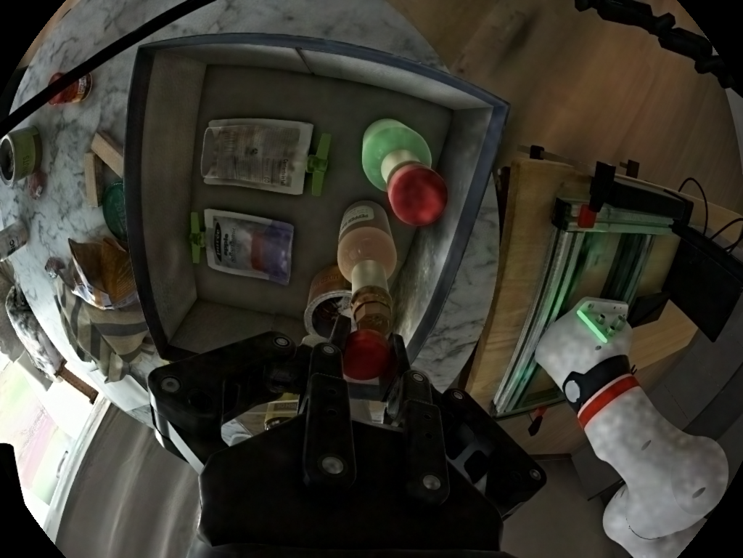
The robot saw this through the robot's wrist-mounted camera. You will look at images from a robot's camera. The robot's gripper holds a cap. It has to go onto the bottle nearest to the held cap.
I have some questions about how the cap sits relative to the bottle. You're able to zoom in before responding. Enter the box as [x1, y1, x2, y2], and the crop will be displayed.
[320, 280, 420, 380]
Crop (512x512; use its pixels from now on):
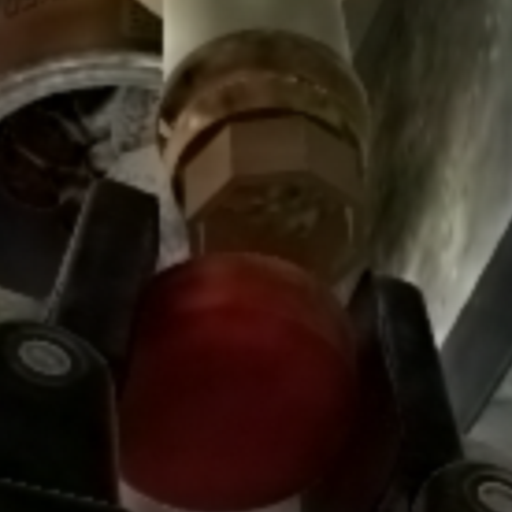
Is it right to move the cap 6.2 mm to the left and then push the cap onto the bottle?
Not yet. That move goes the wrong way. Swing the cap's rear end 16 degrees away from the viewer, pivoting on its leading end. Move the cap 6.2 mm to the right. Then slide it straight on.
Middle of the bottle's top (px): [278, 240]
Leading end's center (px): [228, 353]
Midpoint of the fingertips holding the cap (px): [230, 303]
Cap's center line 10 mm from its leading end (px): [231, 404]
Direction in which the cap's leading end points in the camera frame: [-0.05, -0.27, 0.96]
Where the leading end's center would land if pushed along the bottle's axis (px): [223, 246]
